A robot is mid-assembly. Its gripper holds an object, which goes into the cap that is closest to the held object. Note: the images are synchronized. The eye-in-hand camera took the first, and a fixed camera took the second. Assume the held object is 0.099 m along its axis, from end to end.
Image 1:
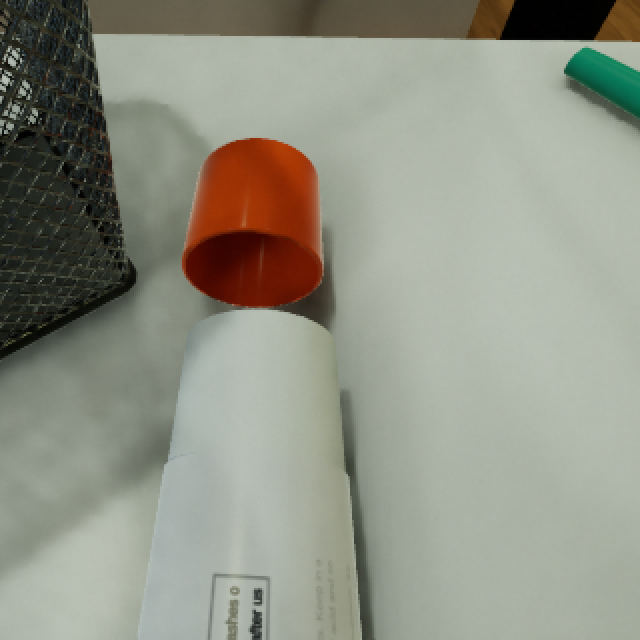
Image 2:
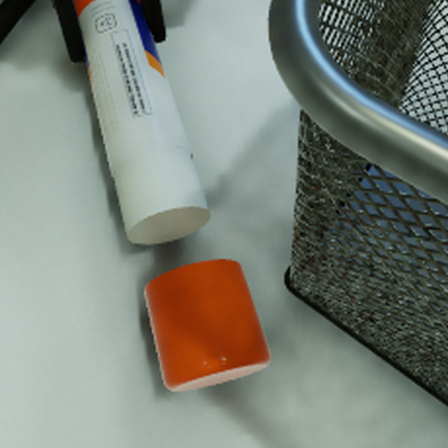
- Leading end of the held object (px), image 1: [260, 347]
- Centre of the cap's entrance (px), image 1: [251, 273]
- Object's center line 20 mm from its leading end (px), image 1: [255, 482]
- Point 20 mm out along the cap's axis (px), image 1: [243, 376]
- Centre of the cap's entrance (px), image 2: [192, 278]
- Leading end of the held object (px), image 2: [169, 226]
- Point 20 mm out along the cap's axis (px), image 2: [174, 212]
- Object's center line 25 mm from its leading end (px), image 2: [148, 153]
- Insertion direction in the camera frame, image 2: [0.21, 0.81, -0.54]
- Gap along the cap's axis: 16 mm
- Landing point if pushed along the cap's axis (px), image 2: [183, 279]
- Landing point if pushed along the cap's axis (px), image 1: [265, 269]

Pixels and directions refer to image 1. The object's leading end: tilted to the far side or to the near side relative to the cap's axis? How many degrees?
1.3° to the far side

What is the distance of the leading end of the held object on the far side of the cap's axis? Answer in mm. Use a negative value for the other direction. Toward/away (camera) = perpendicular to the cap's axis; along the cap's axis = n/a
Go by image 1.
-2
